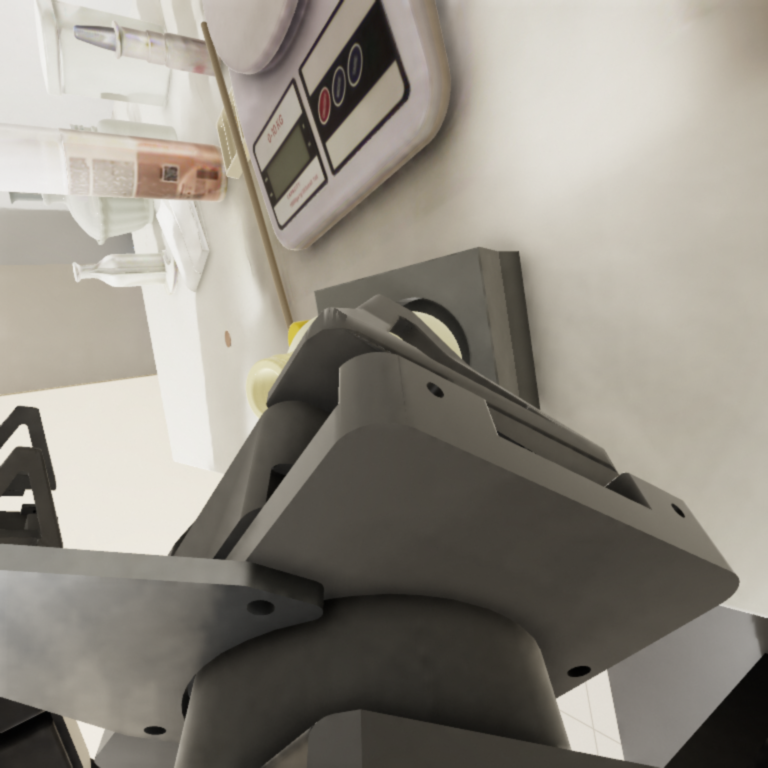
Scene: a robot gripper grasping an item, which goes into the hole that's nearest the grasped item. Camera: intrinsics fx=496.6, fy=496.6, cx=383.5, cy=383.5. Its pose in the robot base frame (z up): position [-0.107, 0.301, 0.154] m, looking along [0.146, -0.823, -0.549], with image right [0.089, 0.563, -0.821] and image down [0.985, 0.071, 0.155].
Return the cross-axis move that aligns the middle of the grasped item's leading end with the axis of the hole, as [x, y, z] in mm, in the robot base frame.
[-2.9, -1.0, 0.3]

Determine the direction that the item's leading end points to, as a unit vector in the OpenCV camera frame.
[0.55, -0.12, 0.82]

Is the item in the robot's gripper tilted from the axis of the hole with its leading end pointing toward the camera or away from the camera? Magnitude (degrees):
1° toward

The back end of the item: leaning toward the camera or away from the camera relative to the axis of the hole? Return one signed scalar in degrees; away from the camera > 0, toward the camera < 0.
1

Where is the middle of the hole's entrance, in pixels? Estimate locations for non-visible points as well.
(414, 357)

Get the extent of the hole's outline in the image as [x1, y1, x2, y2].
[365, 297, 469, 415]

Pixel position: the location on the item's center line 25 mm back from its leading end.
(377, 372)

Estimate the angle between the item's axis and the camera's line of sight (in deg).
31

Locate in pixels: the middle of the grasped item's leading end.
(415, 365)

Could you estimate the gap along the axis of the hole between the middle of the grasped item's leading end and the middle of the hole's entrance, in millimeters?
1.2
